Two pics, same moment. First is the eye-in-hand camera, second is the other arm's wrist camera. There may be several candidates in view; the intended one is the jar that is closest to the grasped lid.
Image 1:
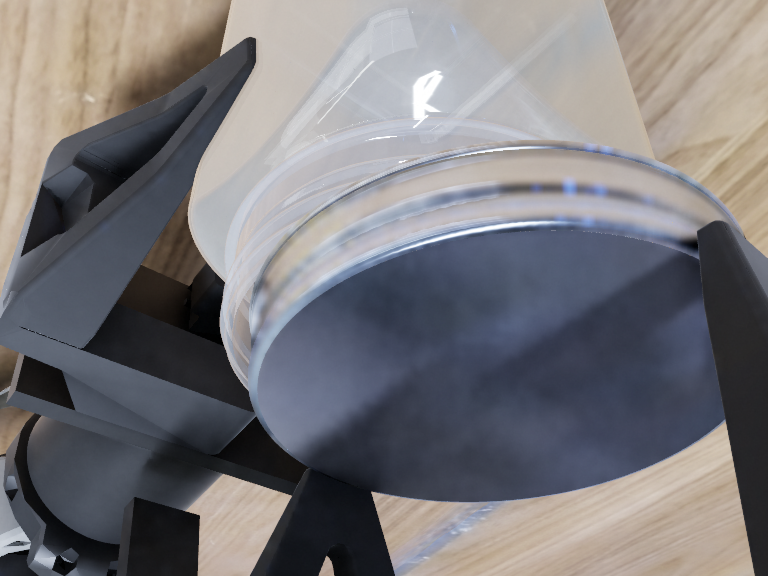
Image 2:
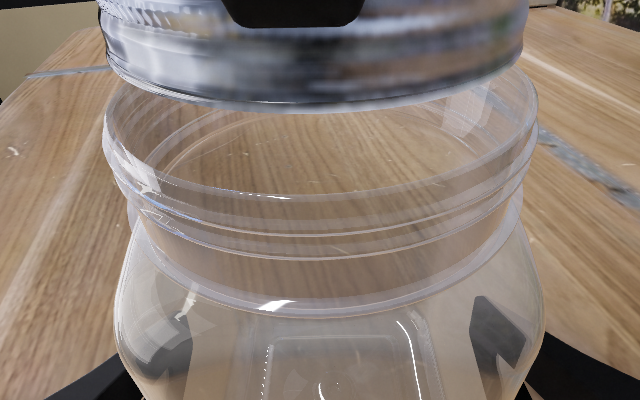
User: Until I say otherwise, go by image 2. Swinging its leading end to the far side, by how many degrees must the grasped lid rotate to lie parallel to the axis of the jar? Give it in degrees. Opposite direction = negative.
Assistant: 0
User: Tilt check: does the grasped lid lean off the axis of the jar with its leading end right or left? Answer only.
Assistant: Left
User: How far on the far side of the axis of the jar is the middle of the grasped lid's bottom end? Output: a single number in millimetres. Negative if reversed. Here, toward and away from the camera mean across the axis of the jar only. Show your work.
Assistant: Image 2: leading end at [314, 31], jar at [317, 76]
Image 1: leading end at [495, 323], jar at [428, 353]
Let g be the gap along the axis, d the offset away from image 2's camera, and s the offset to the right in image 2
s ≈ -0.2 mm
In image 2 it looks 9.7 mm out along the axis: 0.94 g + 0.35 d = 9.7
In image 1 it looks -4.7 mm out along the axis: 0.82 g - 0.42 d + 0.39 s = -4.7
Solving: g = 3.6 mm, d = 18.0 mm
=> +18.0
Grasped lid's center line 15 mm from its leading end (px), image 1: [505, 396]
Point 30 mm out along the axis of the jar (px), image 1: [435, 498]
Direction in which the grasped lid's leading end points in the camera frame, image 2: [0.02, 0.79, 0.61]
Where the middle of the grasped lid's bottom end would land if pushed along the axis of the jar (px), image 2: [315, 47]
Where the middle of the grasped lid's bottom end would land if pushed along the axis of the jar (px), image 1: [493, 307]
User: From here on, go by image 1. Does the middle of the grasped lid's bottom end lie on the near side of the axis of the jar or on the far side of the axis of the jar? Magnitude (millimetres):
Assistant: Near side, 12.8 mm
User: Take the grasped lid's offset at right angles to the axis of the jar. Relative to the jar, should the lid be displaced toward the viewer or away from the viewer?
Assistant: Away from the viewer
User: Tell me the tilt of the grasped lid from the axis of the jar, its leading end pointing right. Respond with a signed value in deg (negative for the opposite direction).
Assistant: -1
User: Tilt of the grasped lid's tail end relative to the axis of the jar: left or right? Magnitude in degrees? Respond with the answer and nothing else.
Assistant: Right, 1°
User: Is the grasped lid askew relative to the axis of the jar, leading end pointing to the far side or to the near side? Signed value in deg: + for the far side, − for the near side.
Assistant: -1
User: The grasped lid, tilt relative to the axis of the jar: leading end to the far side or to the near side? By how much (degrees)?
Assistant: Near side, 1°
